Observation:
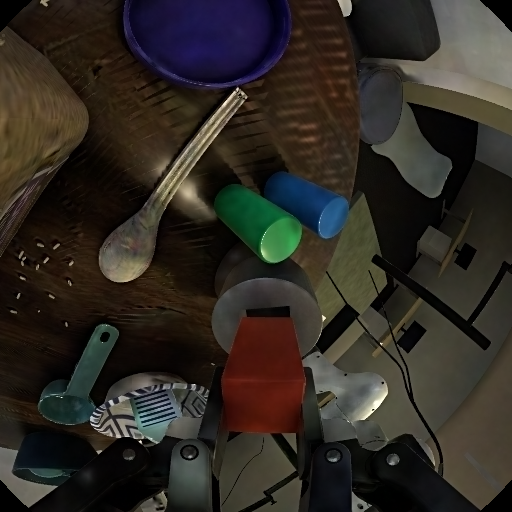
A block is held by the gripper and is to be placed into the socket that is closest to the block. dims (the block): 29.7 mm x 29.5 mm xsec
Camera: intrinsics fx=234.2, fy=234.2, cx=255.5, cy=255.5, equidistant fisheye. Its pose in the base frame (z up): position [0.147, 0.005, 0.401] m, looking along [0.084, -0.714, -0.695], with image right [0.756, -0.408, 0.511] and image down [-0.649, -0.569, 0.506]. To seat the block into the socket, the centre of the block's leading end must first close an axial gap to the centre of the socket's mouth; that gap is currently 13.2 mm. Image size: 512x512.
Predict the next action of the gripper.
Tilt the block's rear end 12° farther from the camera, pivoting on its leading end. Roll it 6° counterclockwise, as seen from its rear end. Shift the block 2 mm farther from the camera. Then guide it straight in.

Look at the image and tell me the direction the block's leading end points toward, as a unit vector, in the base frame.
[0.21, -0.66, -0.72]

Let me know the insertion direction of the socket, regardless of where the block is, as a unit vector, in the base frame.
[0.34, -0.51, -0.79]

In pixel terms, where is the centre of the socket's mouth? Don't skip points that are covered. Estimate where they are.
(266, 329)

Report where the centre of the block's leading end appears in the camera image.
(266, 339)

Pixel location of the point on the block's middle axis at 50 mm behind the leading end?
(263, 394)

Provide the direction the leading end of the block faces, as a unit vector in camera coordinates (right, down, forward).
[0.07, -0.13, 0.99]

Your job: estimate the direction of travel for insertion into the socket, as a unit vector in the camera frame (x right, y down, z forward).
[0.06, -0.33, 0.94]

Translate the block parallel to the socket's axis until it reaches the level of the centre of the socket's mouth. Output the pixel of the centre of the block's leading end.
(267, 326)
